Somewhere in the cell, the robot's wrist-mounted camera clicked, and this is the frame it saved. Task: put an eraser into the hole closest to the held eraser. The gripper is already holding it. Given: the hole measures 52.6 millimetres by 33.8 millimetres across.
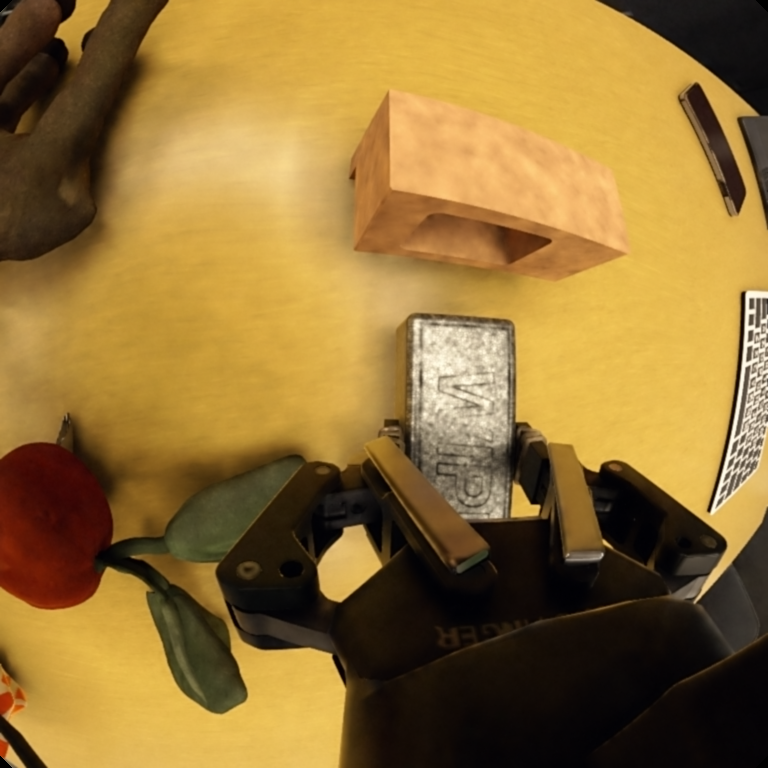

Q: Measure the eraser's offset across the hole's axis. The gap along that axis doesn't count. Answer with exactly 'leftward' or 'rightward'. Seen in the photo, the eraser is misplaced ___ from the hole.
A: leftward
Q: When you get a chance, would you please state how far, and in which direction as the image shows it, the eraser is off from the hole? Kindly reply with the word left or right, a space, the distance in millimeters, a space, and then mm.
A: left 11.3 mm
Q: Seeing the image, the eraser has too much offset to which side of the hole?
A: The left
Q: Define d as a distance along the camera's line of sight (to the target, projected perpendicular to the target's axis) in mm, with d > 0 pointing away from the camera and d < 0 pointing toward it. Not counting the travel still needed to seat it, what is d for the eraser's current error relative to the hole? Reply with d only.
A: 35.0
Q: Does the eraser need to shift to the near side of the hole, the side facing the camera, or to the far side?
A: near
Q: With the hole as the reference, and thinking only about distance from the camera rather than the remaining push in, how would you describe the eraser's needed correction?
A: Closer to the camera
